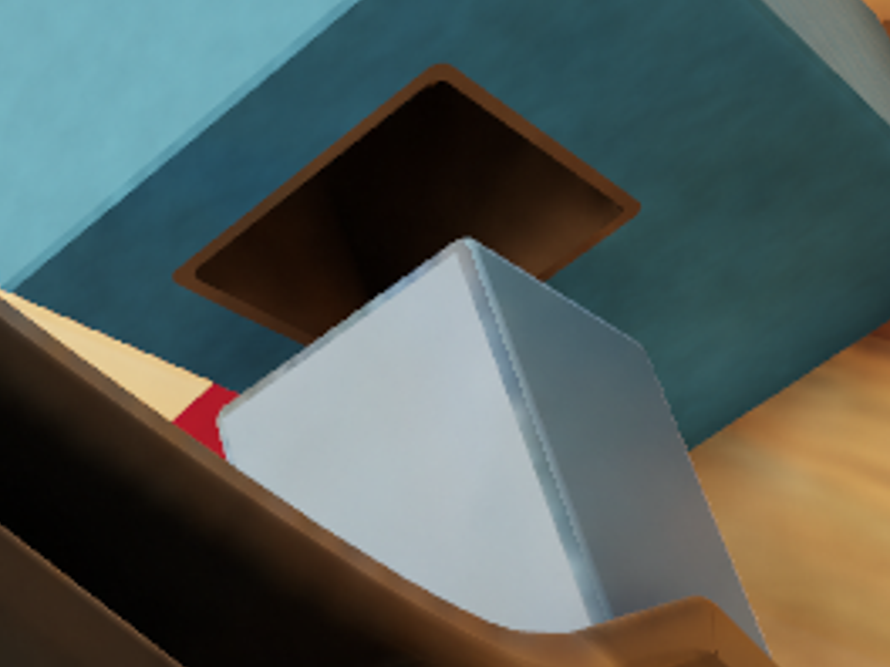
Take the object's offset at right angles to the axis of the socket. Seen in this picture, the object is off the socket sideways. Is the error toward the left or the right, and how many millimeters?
Toward the left, 2.5 mm
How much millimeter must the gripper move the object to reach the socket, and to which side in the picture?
2.5 mm to the right
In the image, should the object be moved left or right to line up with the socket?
Right
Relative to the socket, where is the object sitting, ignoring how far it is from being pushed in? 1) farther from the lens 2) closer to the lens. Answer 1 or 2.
1
